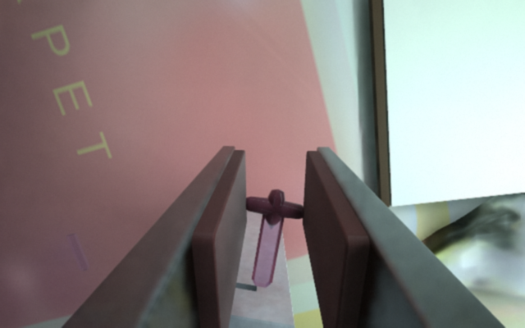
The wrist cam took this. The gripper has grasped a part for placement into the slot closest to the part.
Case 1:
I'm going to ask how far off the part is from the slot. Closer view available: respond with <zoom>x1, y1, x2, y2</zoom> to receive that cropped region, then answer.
<zoom>170, 148, 350, 328</zoom>
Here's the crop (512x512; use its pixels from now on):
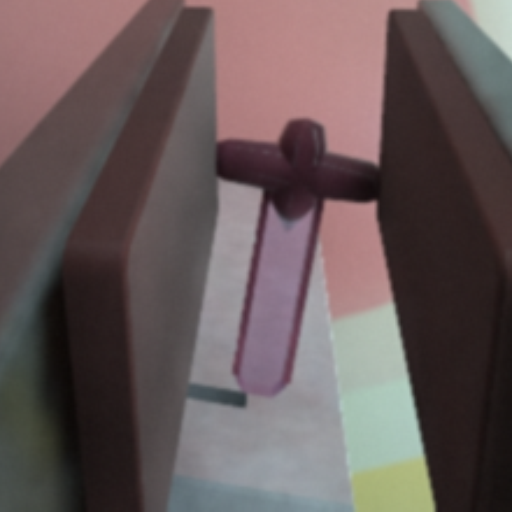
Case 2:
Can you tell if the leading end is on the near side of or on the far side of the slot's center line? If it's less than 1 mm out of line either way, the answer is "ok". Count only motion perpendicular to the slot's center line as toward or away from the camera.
Near side
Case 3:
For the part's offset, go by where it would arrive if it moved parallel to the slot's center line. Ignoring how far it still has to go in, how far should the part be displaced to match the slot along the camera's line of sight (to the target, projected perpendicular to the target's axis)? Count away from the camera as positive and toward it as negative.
+4.0 mm
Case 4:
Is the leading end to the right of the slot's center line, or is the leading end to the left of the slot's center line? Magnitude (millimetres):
4.5 mm right
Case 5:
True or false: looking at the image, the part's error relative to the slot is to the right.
True
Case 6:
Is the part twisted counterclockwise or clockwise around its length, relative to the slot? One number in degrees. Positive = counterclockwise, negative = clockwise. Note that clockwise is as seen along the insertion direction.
0
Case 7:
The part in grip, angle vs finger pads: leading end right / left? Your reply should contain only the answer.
Left
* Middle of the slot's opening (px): (216, 395)
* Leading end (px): (258, 389)
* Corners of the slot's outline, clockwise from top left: (188, 382), (247, 392), (246, 408), (185, 397)
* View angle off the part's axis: 56 degrees
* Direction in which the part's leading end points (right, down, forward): [-0.16, 0.97, 0.16]
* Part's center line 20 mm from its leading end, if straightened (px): (290, 220)
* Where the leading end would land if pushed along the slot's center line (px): (251, 425)
